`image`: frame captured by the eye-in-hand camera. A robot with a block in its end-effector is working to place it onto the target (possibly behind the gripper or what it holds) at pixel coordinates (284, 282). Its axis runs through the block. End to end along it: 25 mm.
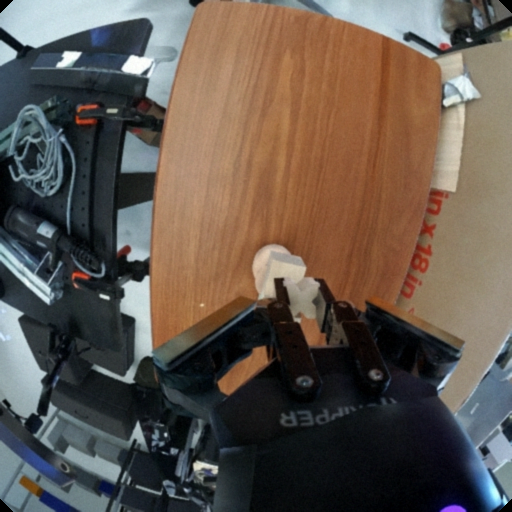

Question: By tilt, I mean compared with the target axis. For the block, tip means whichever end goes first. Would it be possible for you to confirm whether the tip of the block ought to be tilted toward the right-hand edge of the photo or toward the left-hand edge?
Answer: It ought to be tilted toward the right-hand edge.
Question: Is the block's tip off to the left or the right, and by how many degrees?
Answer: The left, 4°
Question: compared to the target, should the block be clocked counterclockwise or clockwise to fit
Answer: clockwise
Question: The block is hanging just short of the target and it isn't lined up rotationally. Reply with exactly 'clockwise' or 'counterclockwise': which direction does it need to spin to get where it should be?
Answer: clockwise
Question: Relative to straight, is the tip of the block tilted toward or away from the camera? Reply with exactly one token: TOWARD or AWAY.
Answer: AWAY
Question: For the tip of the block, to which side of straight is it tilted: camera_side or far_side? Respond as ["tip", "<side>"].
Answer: ["tip", "far_side"]
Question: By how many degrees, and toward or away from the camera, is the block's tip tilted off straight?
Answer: 12 degrees, away from the camera.
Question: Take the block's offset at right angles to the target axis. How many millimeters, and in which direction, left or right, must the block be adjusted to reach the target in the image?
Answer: 6.5 mm, left
